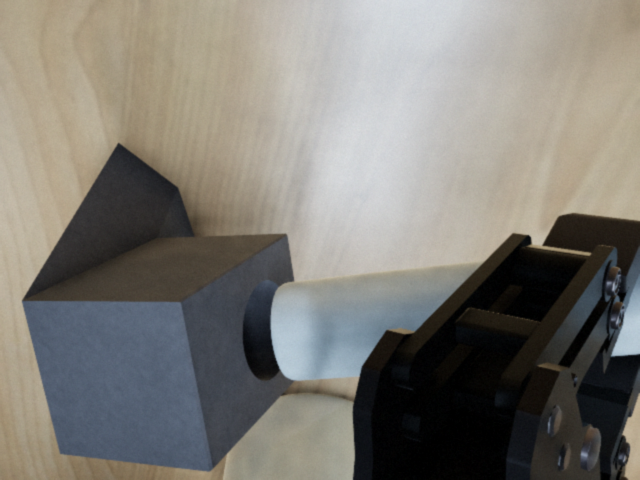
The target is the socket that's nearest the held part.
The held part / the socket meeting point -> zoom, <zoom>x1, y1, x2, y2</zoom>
<zoom>120, 150, 430, 460</zoom>
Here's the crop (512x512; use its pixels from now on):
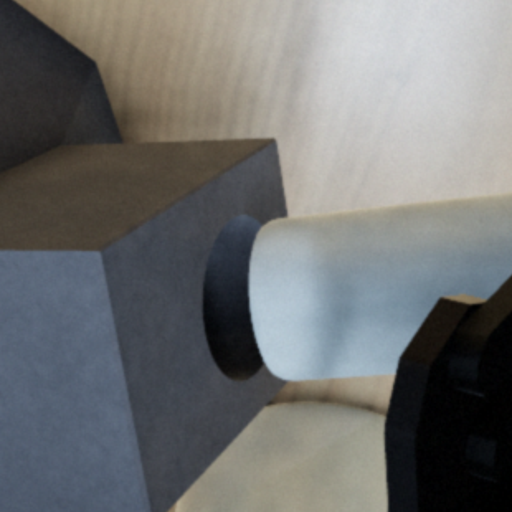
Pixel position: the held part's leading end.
[274, 300]
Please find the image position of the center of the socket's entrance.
[244, 297]
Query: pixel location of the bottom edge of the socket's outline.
[241, 381]
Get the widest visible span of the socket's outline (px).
165 px
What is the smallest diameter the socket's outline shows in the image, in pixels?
77 px
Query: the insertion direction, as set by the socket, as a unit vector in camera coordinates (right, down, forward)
[-0.91, 0.03, 0.41]
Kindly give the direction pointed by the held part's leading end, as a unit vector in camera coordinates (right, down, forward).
[-0.95, 0.12, 0.28]
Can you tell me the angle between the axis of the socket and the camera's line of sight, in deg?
62 degrees
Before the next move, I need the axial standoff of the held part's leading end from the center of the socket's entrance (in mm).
9.7 mm
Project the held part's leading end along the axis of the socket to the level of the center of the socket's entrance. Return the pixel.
[218, 298]
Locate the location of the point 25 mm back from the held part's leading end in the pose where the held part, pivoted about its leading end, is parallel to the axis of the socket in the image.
[431, 304]
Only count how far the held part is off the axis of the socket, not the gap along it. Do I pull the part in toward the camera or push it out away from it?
Push it out away from the camera, 8.4 mm.
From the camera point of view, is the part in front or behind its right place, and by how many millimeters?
In front, 8.4 mm
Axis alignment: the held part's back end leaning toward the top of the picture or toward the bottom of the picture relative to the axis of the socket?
up
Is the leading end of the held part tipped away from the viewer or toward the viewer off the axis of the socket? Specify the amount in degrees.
toward, 7 degrees
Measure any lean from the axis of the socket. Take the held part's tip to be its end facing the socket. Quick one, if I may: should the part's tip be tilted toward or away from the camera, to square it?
Away
